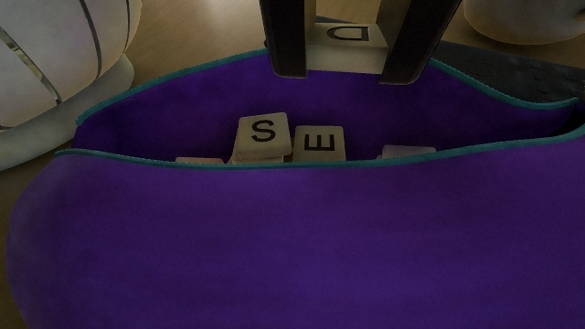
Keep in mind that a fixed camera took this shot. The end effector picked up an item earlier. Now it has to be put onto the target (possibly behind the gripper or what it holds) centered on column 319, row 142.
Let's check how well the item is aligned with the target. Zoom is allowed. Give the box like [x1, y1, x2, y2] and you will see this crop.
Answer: [210, 0, 480, 270]
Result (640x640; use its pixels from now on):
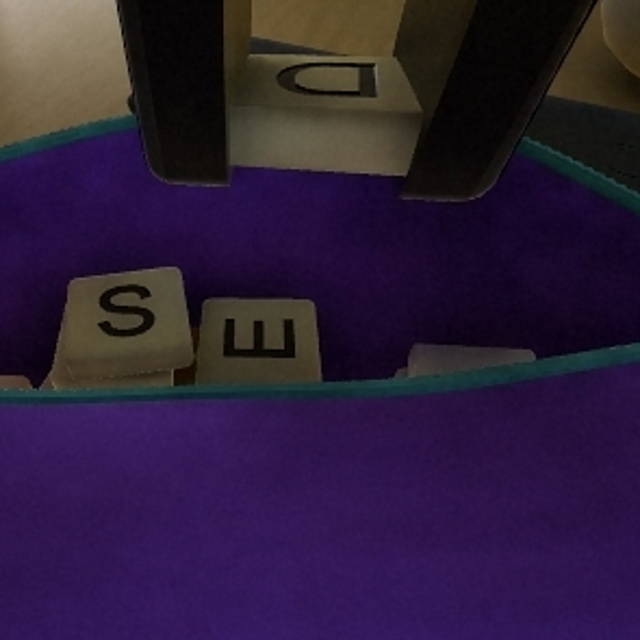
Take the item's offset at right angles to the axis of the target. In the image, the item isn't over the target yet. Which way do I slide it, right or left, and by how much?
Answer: Left, 4 mm
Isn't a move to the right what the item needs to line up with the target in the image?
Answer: No
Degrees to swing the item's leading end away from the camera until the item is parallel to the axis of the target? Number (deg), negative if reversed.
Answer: 9
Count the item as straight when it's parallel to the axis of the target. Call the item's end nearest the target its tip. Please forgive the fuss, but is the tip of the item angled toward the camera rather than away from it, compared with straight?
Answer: Yes
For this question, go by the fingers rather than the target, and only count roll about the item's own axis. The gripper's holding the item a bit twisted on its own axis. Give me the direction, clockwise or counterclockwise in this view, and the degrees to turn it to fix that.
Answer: Counterclockwise, 4°
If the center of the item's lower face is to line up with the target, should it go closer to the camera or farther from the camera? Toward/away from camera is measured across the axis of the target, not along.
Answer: farther
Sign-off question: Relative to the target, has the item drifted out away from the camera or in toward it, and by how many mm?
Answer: In toward the camera, 3 mm
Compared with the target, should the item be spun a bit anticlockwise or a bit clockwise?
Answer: anticlockwise
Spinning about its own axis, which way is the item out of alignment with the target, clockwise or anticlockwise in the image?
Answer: It's out clockwise.
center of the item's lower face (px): [317, 134]
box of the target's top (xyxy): [194, 295, 324, 388]
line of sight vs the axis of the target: 42°
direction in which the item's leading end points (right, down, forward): [0.03, 0.70, 0.71]
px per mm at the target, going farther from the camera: 4.8
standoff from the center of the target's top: 34 mm
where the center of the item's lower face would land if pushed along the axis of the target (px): [285, 356]
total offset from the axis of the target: 6 mm
